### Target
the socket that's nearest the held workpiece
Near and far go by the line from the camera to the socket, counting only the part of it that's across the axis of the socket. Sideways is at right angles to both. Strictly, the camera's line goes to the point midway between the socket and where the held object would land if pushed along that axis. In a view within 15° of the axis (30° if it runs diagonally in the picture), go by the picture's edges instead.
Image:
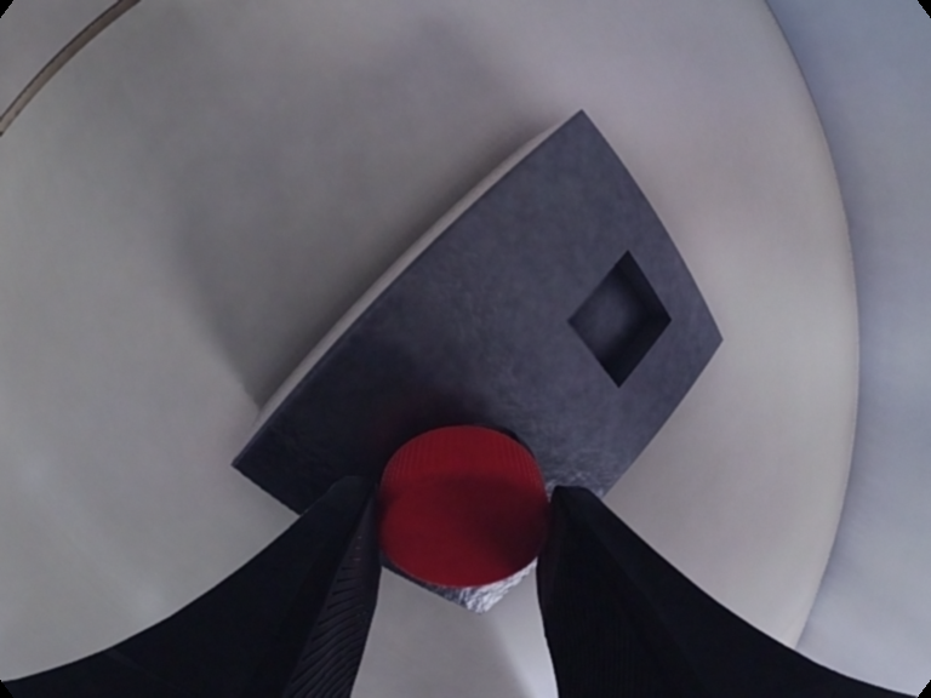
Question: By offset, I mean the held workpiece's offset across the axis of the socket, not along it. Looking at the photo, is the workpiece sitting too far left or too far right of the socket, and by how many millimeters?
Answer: Too far left, 2 mm

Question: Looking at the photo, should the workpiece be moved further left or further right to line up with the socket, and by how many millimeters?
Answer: Further right, 2 mm

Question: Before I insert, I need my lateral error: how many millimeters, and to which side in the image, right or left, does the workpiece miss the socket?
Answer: 2 mm, left

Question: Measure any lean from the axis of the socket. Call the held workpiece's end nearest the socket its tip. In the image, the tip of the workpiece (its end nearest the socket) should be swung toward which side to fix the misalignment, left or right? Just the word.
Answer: left

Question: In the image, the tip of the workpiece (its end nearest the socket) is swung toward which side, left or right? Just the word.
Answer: right

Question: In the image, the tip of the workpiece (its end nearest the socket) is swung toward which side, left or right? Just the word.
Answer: right

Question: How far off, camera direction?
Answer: 5 mm too close to the camera.

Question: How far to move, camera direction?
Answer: 5 mm away from the camera.

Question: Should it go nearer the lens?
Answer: No
